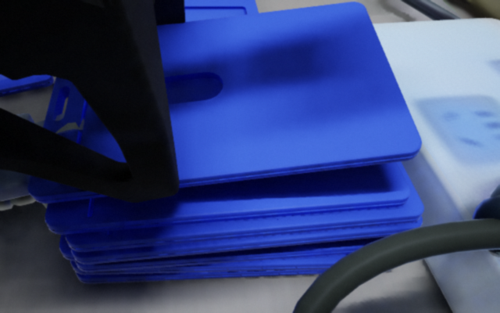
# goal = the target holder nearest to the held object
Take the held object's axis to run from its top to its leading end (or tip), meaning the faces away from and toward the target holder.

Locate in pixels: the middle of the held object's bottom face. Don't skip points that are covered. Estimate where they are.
(220, 93)

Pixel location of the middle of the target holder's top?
(228, 130)

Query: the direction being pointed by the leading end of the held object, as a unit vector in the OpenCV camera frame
[0.07, 0.57, 0.82]

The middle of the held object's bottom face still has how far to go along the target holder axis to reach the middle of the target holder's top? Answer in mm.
14 mm

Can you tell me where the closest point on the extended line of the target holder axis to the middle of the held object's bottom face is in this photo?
(229, 99)

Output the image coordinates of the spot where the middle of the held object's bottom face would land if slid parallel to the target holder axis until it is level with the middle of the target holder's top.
(219, 125)

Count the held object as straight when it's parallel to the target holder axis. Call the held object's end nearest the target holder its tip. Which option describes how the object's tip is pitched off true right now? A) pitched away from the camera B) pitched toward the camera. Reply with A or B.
A

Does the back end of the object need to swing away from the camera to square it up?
Yes

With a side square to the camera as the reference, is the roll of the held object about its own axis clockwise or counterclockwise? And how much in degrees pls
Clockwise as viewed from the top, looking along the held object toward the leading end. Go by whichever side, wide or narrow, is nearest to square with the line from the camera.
clockwise, 5°

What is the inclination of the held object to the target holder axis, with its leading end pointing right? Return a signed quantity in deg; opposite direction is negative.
8

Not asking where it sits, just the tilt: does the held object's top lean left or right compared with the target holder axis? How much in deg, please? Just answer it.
left, 8°

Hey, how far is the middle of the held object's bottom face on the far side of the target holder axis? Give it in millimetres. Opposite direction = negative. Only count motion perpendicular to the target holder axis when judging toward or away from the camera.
3

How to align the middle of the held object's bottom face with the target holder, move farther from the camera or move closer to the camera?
closer

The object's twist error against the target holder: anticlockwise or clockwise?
The twist error is clockwise.

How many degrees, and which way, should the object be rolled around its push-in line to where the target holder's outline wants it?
3° counterclockwise.

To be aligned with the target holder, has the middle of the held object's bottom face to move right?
yes

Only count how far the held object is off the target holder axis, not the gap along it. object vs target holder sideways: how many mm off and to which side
3 mm, left
